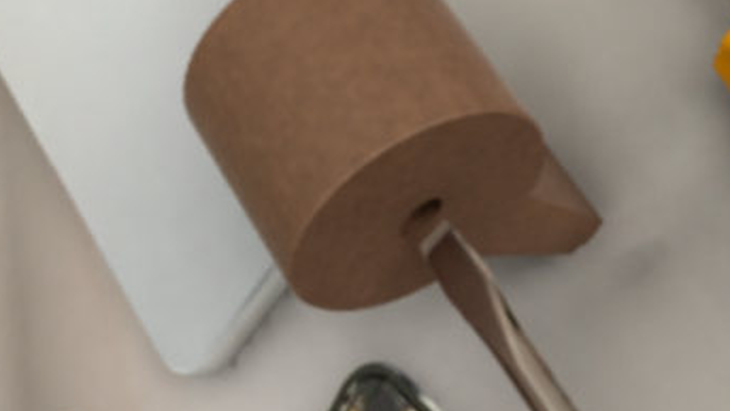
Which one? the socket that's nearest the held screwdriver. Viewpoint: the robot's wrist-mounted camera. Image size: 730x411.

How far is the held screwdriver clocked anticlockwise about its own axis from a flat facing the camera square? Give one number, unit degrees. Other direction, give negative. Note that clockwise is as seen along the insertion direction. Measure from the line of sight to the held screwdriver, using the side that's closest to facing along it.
+21
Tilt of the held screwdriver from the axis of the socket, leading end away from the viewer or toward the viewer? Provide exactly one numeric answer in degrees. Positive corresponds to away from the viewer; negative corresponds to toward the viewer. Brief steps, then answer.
Leading end at (433, 233)
20 mm back along its center line: (502, 334)
If it were straight, that would be at (504, 338)
The difference has a component of 4.1 px toward the viewer
At about 2.72 px/mm, that's 4.1 / 2.72 = 1.5 mm
Its tail end leans asin(1.5 / 20) = 4° that way, so its leading end points away from the viewer
Answer: +4
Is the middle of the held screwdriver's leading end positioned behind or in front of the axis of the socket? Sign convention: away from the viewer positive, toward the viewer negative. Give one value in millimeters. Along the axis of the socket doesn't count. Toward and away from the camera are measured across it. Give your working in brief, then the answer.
Leading end at (433, 233), socket at (421, 217)
Gap along the axis ≈ 3.7 mm
Pushed straight in, it lands at (421, 214)
Its miss has a component of 2.0 px toward the viewer
Scale that way ≈ 3.2 px/mm
Offset = 2.0 / 3.2 = 0.6 mm
Answer: -0.6
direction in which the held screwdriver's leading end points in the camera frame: [-0.47, -0.72, 0.50]
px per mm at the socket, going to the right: 6.8
